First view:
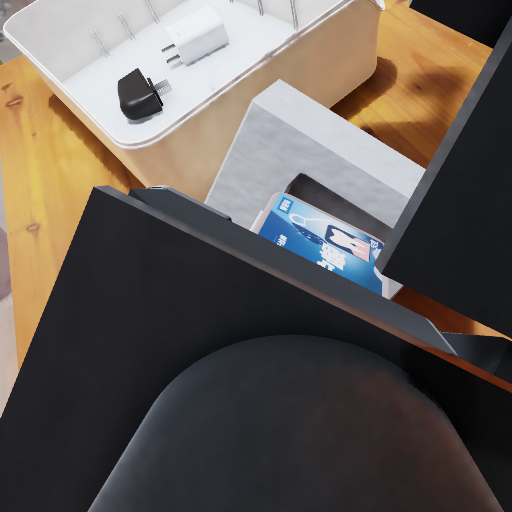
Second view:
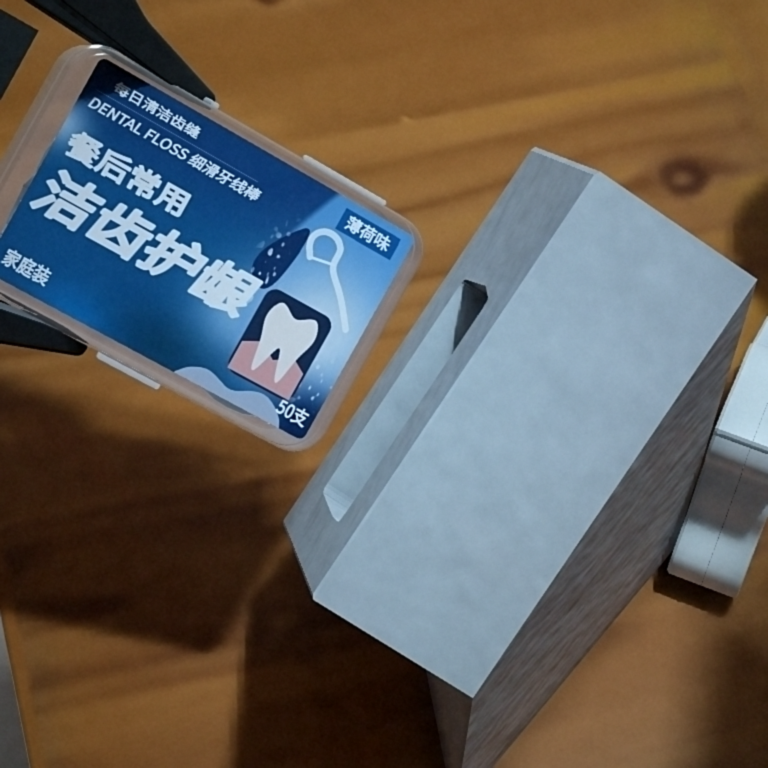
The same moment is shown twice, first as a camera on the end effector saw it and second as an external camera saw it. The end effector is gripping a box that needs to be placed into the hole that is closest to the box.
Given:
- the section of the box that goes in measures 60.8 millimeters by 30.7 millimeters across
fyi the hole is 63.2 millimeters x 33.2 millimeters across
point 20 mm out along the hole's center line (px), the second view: (332, 349)
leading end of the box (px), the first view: (318, 239)
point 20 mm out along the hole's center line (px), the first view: (327, 248)
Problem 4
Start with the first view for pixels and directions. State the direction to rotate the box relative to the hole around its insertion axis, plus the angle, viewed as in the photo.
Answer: clockwise, 4°
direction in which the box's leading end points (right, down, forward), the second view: [0.84, 0.45, 0.30]
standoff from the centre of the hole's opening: 15.5 mm
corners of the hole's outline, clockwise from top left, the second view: (467, 273), (493, 292), (337, 525), (321, 492)
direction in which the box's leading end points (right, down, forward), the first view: [0.23, -0.48, 0.85]
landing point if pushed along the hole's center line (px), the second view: (415, 376)
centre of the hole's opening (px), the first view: (335, 228)
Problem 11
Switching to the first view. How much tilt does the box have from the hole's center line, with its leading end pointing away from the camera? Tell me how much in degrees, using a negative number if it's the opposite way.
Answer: 5
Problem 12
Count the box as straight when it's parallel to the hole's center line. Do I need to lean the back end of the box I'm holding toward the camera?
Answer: No.
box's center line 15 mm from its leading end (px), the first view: (314, 254)
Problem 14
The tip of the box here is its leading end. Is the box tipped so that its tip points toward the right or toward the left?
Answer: Its tip points toward the left.
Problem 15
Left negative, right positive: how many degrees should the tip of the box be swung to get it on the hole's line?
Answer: 5°
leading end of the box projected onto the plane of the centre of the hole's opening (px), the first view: (325, 224)
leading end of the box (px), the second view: (360, 340)
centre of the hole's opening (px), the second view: (404, 395)
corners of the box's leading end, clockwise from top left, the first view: (283, 190), (382, 239), (351, 286), (258, 240)
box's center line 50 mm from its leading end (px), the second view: (172, 238)
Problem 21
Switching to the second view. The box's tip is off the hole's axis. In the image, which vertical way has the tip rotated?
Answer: Up
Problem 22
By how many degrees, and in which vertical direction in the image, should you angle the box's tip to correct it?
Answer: 4° down
